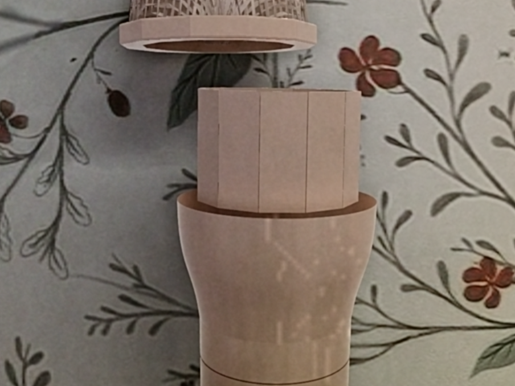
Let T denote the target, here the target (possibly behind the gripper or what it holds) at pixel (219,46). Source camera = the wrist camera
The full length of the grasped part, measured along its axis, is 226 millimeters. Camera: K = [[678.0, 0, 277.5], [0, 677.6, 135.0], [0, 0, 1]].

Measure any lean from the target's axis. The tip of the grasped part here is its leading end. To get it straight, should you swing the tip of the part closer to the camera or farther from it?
farther

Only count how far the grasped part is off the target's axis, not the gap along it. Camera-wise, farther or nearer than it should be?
Nearer

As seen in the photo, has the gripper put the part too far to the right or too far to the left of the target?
It has put it too far to the right.

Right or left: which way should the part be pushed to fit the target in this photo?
It should be pushed to the left.
